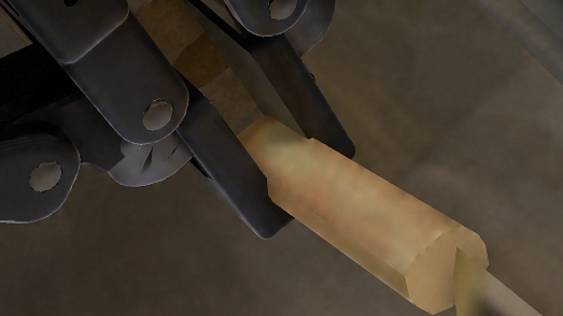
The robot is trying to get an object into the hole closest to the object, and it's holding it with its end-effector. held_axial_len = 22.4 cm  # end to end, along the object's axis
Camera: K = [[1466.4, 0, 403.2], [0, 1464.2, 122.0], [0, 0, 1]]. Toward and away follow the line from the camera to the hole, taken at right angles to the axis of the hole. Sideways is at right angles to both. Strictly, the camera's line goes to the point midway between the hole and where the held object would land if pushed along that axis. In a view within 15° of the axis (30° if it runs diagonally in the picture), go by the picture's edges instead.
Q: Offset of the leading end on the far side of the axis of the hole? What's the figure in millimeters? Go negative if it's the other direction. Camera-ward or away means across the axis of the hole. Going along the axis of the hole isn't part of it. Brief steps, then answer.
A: Leading end at [261, 148], hole at [208, 57]
Gap along the axis ≈ 17.8 mm
Pushed straight in, it lands at [204, 92]
Its miss has a component of 22.7 px farther from the camera
Scale that way ≈ 3.36 px/mm
Offset = 22.7 / 3.36 = 6.8 mm
So: 6.8

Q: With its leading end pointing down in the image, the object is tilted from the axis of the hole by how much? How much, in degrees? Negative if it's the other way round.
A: 4

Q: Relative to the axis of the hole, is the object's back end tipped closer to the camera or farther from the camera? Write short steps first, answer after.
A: If it were straight, the object would be seen about 56° from end-on
It's seen about 25° from end-on
Its back end leans 56 - 25 = 31° closer to the camera, so its leading end points farther from the camera
So: closer
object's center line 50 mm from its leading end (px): [375, 231]
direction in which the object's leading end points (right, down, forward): [-0.43, -0.23, 0.87]
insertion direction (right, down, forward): [-0.64, -0.57, 0.51]
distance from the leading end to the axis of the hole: 8.5 mm
